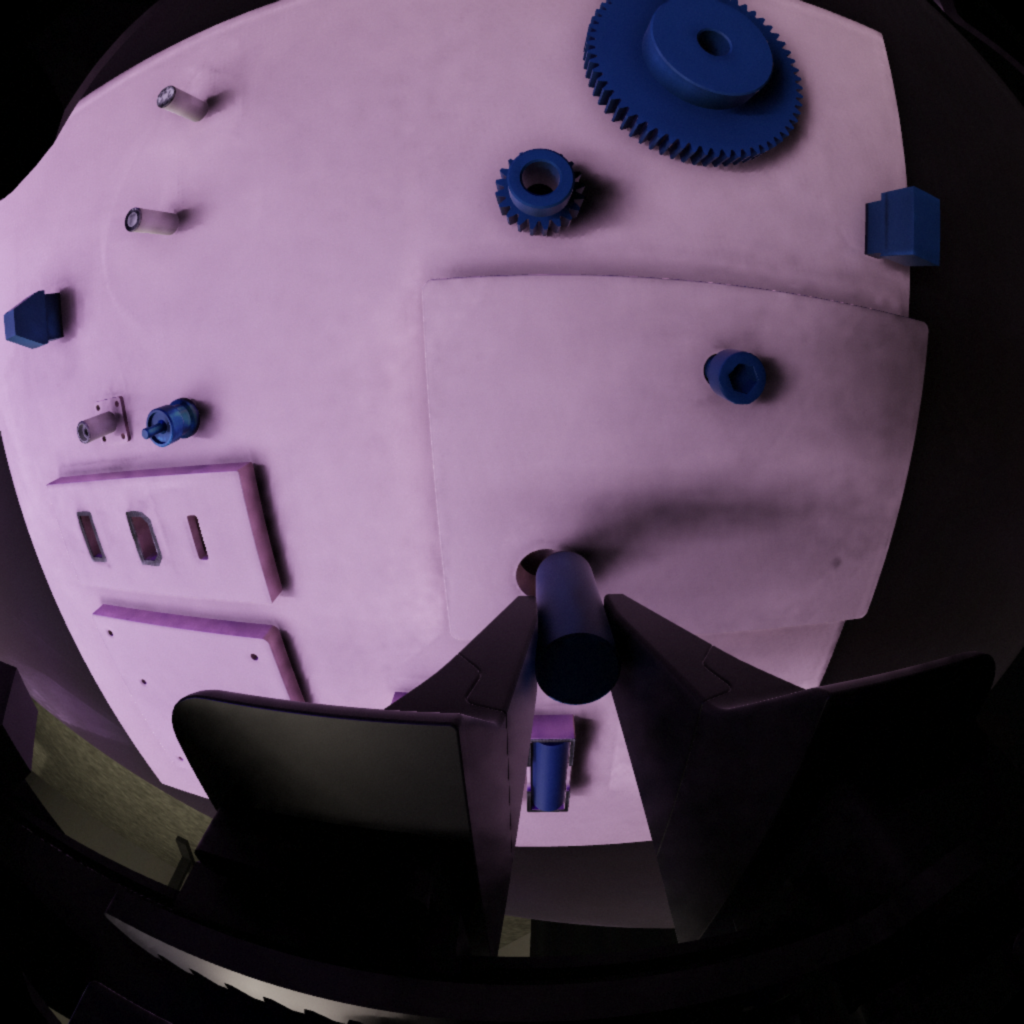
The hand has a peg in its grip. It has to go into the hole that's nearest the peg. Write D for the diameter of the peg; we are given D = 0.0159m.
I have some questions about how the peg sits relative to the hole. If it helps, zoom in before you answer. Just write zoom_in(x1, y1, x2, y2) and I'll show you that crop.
zoom_in(430, 500, 700, 770)
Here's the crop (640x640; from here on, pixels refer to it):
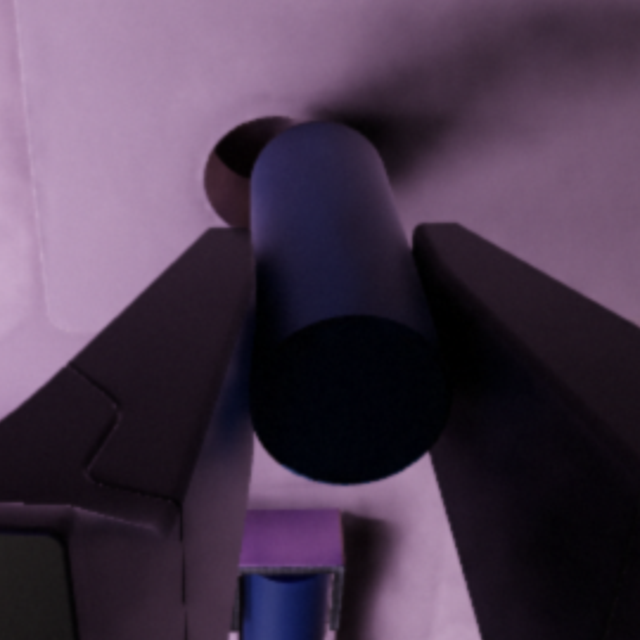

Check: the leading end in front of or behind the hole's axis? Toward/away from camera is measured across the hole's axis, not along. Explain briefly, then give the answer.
Leading end at (318, 183), hole at (275, 180)
Gap along the axis ≈ 4.4 mm
Pushed straight in, it lands at (316, 164)
Its miss has a component of 11.7 px toward the viewer
Scale that way ≈ 7.09 px/mm
Offset = 11.7 / 7.09 = 1.7 mm
Final answer: in front

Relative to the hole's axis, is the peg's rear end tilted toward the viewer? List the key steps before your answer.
Leading end at (318, 183)
30 mm back along its center line: (335, 297)
If it were straight, that would be at (335, 345)
The difference has a component of 44.6 px toward the viewer
At about 8.28 px/mm, that's 44.6 / 8.28 = 5.4 mm
Its rear end leans asin(5.4 / 30) = 10° that way, so its leading end points away from the viewer
Final answer: yes

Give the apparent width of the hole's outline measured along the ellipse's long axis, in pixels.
141 px

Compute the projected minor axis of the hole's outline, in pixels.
120 px

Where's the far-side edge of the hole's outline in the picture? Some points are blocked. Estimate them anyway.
(281, 239)

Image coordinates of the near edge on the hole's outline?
(269, 117)

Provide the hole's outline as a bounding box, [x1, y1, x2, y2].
[205, 117, 346, 238]

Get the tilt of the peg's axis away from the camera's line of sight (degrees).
21 degrees

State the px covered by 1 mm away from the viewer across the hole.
7.0

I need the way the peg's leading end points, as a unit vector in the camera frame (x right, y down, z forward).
[0.05, -0.22, 0.97]

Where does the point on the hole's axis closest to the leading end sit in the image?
(276, 199)
